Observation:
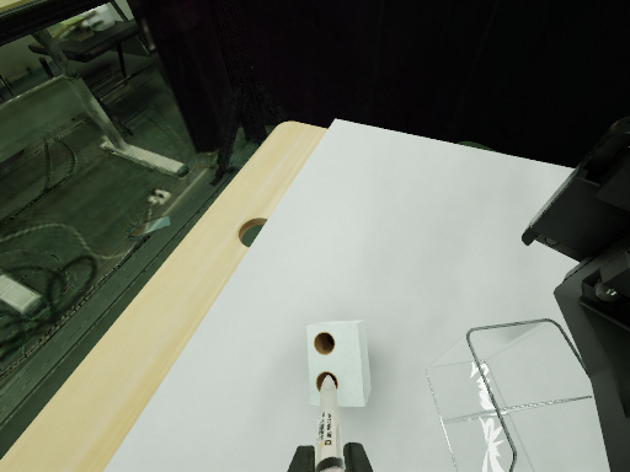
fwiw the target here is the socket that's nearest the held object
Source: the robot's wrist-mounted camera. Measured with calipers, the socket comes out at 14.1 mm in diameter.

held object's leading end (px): (328, 377)
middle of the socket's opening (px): (326, 383)
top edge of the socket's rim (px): (326, 372)
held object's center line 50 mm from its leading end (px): (328, 414)
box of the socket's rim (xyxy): [316, 372, 337, 395]
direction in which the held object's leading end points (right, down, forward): [0.04, 0.11, 0.99]
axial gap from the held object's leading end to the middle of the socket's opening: 3 mm
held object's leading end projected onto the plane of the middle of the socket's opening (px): (329, 376)
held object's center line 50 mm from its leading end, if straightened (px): (306, 401)

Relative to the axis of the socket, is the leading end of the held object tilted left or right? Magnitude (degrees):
left, 13°

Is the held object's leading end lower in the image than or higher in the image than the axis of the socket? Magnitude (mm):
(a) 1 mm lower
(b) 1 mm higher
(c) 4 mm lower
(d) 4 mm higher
d

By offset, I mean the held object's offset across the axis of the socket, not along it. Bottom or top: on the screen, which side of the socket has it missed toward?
top

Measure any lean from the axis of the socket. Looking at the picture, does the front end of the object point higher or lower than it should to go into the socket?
higher

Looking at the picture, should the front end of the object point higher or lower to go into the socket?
lower
